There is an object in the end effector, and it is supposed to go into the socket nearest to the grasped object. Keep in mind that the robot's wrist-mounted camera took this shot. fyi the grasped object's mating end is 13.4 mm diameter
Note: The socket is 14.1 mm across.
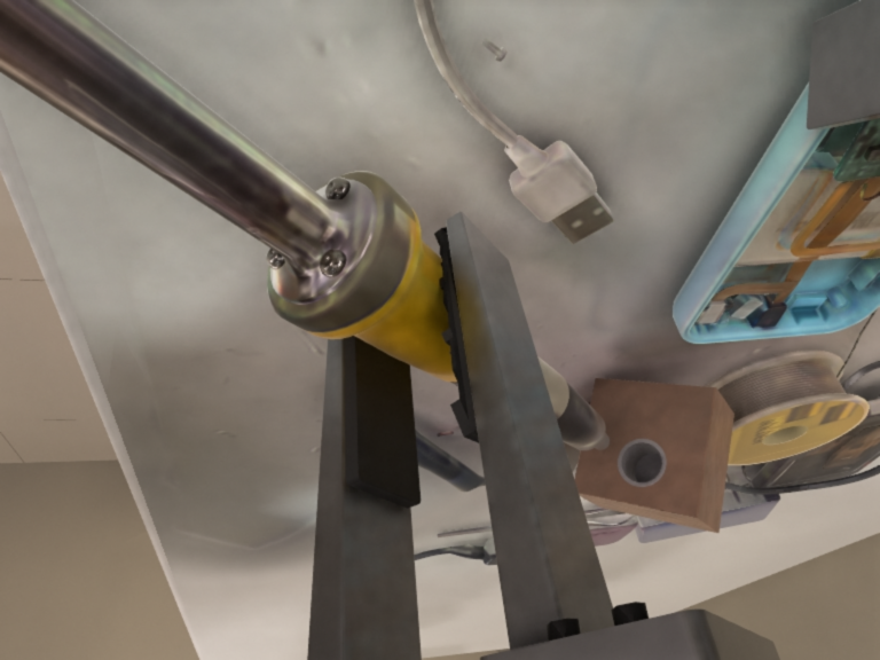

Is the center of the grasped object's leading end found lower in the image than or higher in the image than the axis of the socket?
Higher
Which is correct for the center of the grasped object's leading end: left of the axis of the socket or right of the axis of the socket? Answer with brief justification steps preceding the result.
Leading end at (601, 441), socket at (641, 462)
Gap along the axis ≈ 17.7 mm
Pushed straight in, it lands at (619, 454)
Its miss has a component of 20.6 px left
Scale that way ≈ 2.82 px/mm
Offset = 20.6 / 2.82 = 7.3 mm
=> Left
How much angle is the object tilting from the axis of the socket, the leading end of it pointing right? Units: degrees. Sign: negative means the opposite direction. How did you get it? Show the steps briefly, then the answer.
Leading end at (601, 441)
50 mm back along its center line: (532, 392)
If it were straight, that would be at (534, 391)
The difference has a component of 1.9 px left
At about 3.35 px/mm, that's 1.9 / 3.35 = 0.6 mm
Its tail end leans asin(0.6 / 50) = 1° that way, so its leading end points right
=> 1
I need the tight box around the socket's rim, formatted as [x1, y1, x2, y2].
[621, 442, 662, 482]
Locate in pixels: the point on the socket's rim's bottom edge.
(644, 482)
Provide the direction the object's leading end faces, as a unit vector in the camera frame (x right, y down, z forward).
[0.57, 0.40, 0.72]
